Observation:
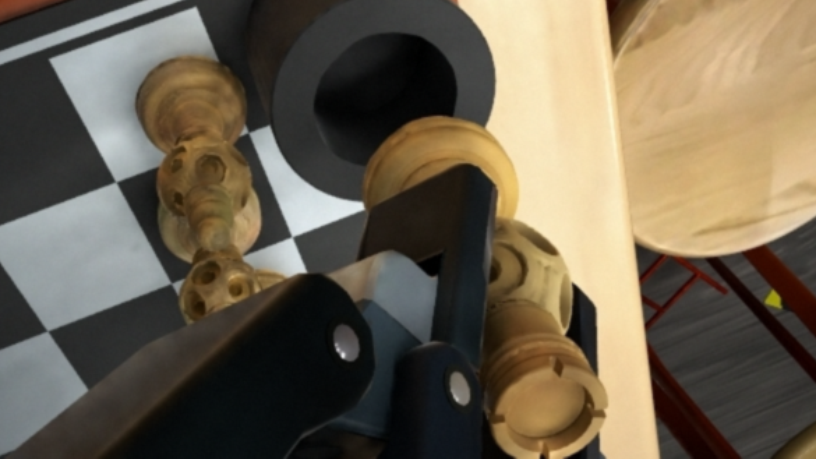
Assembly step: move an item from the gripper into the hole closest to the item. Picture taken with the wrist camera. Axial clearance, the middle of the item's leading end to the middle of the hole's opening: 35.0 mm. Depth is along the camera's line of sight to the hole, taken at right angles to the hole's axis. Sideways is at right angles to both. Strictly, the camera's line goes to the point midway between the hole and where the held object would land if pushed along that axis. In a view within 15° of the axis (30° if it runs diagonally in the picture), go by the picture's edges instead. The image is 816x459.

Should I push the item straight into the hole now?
No. Tilt the item's rear end 2° to the right and 10° away from the viewer, pivoting on its leading end. Move the item 3 mm toward the viewer. Then guide it straight in.

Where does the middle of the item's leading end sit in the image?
(436,185)

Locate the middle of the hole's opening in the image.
(387,103)

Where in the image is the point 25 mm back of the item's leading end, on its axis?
(463,239)

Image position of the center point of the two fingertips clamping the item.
(482,253)

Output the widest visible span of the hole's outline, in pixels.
149 px

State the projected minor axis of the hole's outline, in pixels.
129 px

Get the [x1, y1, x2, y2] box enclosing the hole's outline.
[313, 32, 456, 168]

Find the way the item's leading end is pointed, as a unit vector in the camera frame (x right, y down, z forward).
[-0.17, -0.41, 0.90]

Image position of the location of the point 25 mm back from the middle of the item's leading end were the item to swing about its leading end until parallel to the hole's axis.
(478,253)

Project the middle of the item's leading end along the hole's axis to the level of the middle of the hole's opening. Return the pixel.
(391,112)

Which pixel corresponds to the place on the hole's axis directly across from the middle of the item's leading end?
(432,175)
